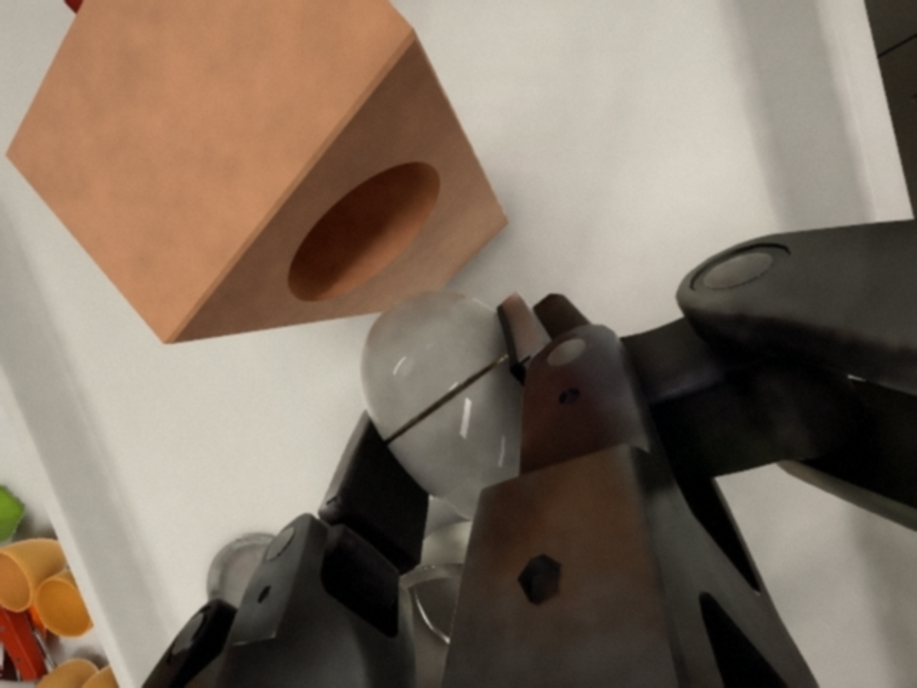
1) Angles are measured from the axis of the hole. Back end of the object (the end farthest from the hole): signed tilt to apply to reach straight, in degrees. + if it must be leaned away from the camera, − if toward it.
3°
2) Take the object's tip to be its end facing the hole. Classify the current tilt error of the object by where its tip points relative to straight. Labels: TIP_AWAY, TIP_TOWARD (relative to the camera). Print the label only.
TIP_AWAY
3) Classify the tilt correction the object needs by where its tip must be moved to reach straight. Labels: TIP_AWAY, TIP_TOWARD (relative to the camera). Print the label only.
TIP_TOWARD
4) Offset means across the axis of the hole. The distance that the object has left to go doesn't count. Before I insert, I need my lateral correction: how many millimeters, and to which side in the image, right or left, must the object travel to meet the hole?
6.0 mm, right
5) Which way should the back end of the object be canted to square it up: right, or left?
It should be canted right.
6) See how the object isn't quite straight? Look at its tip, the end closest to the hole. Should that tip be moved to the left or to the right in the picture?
Left
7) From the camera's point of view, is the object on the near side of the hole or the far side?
The far side.
